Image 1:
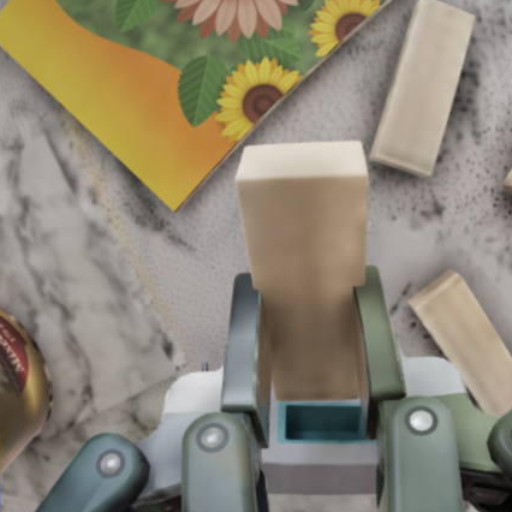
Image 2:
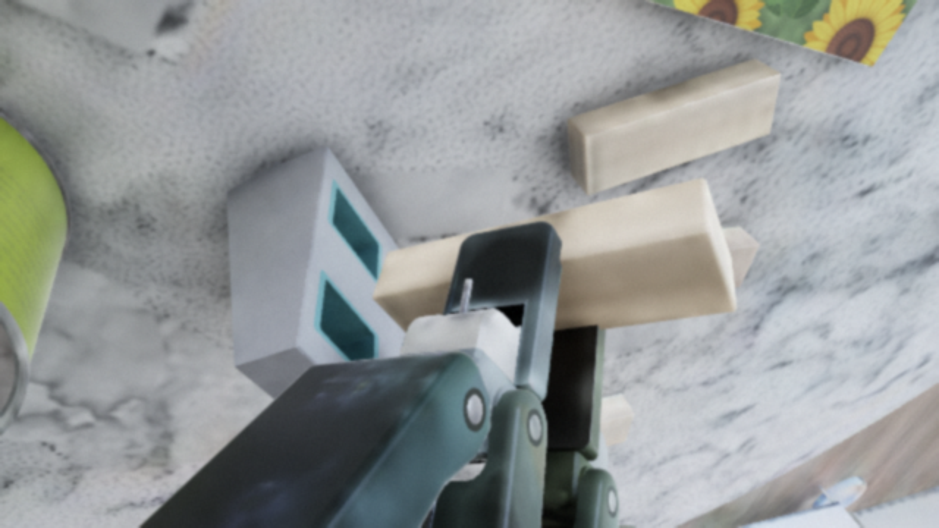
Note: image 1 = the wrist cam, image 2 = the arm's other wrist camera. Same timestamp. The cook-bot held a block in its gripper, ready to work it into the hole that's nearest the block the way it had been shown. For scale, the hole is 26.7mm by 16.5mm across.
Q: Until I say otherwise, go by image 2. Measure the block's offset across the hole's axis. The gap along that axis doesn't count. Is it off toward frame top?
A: Yes
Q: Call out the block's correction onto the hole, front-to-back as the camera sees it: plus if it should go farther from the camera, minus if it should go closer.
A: +3.2 mm
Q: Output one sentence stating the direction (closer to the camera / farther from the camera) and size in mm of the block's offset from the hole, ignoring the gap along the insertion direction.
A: The block is 3.2 mm closer to the camera.
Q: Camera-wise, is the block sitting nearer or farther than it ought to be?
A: nearer
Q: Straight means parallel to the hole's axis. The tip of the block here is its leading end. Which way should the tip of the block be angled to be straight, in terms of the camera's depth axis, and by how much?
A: Toward the camera, 15°
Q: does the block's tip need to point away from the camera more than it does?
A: no
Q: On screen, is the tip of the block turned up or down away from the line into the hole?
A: up
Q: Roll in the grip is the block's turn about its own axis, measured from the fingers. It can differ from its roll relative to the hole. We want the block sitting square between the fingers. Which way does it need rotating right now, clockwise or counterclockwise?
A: It needs rotating counterclockwise, by 2°.
